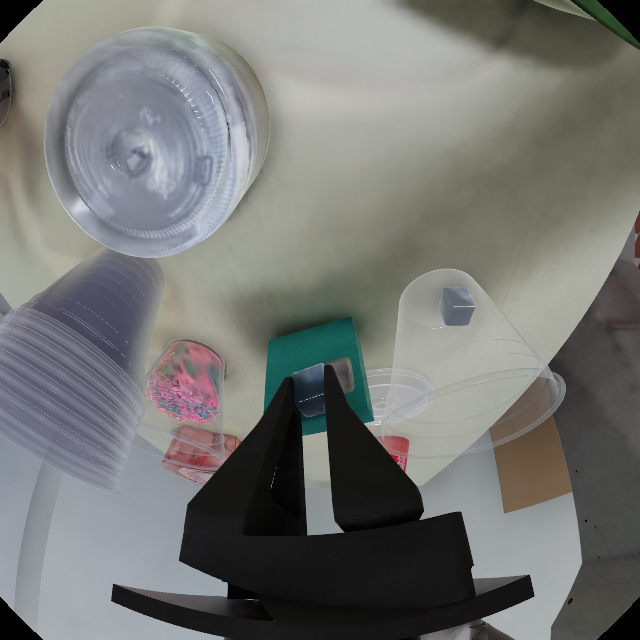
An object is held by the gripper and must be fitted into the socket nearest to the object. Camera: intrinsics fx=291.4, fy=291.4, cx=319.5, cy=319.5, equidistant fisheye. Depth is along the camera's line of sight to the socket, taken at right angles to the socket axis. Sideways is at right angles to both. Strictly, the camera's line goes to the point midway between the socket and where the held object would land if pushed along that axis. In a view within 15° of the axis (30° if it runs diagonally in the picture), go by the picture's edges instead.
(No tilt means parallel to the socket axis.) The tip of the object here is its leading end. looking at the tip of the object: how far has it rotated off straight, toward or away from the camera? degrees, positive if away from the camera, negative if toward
+4°
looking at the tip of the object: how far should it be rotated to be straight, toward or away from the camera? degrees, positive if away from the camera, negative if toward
-4°
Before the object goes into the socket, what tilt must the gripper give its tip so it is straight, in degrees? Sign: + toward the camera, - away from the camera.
+4°
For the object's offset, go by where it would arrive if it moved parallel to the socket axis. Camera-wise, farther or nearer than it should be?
Nearer
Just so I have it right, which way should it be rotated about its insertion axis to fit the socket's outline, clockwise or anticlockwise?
Clockwise
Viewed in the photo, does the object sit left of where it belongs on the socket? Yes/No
Yes
